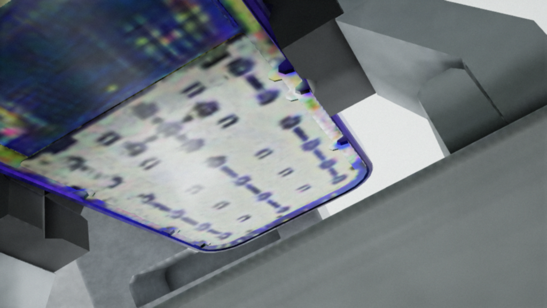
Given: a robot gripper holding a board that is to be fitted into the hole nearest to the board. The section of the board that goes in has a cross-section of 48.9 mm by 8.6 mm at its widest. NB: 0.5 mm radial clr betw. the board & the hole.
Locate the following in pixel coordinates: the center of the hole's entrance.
(201, 259)
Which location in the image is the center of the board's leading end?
(291, 206)
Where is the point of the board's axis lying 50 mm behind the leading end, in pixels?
(188, 130)
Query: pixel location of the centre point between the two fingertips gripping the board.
(155, 83)
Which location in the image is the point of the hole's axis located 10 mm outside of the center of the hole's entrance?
(190, 262)
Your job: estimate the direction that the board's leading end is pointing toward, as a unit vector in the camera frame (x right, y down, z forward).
[0.40, 0.36, 0.84]
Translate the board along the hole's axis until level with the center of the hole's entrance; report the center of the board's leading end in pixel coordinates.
(302, 207)
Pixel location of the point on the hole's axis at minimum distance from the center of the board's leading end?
(176, 265)
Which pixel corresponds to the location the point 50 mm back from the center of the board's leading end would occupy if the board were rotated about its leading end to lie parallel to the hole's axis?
(244, 202)
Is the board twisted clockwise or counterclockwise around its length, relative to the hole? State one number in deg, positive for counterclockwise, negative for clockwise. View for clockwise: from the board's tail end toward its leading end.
-1
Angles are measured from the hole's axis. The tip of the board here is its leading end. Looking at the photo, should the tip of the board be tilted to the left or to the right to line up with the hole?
To the left.
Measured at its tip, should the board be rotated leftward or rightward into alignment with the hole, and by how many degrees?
Leftward, 13°
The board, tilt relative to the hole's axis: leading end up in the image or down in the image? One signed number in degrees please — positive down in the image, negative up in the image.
15
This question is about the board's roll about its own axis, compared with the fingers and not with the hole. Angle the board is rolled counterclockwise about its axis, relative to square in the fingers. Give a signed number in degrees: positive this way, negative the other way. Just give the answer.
-1
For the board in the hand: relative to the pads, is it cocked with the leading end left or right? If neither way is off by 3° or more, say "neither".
neither
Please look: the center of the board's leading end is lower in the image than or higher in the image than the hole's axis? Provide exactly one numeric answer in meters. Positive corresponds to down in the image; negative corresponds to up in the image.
-0.016
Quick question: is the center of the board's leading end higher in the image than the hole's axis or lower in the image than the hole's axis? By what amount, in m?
higher, 0.016 m
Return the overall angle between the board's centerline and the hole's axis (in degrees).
20°
